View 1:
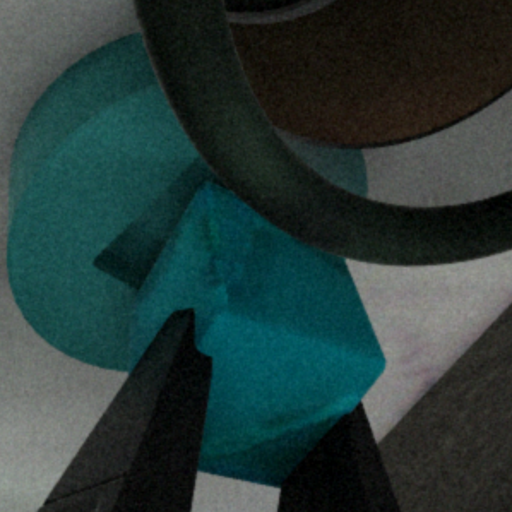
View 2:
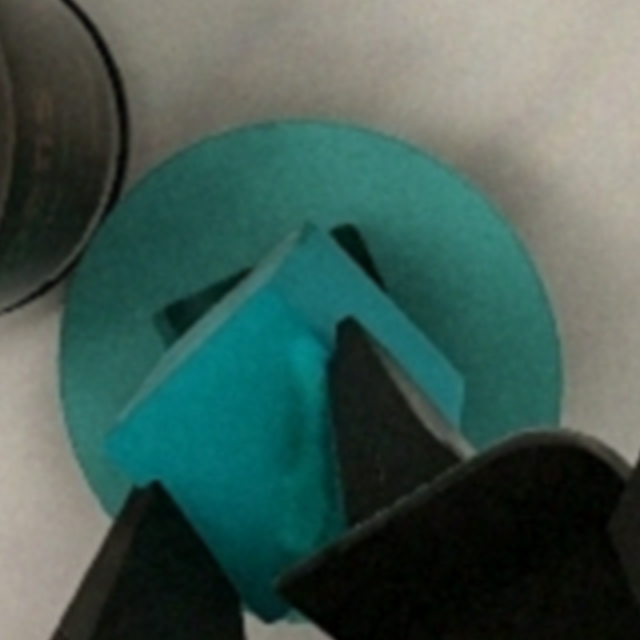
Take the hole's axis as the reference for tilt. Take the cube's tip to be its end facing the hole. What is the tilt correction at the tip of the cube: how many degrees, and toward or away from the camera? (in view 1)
7° toward the camera

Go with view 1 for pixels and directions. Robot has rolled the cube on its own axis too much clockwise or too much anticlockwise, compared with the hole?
anticlockwise

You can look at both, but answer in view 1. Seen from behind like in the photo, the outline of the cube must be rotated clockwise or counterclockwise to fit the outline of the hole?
clockwise

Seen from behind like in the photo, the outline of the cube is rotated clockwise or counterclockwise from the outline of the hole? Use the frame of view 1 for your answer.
counterclockwise

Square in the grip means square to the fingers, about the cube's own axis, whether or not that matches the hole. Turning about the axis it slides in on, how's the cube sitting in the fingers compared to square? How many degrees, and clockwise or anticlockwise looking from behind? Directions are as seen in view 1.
6 degrees anticlockwise

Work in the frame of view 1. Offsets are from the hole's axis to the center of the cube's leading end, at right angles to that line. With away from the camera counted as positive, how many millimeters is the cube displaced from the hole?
3.5 mm

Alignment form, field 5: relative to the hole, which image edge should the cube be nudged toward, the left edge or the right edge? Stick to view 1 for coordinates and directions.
Left edge

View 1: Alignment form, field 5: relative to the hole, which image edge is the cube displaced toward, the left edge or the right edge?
Right edge

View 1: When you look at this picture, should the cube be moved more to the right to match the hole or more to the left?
left

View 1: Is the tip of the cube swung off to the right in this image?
Yes.

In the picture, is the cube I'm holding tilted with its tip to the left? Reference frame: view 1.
No

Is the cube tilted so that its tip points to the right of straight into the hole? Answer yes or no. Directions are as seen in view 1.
yes
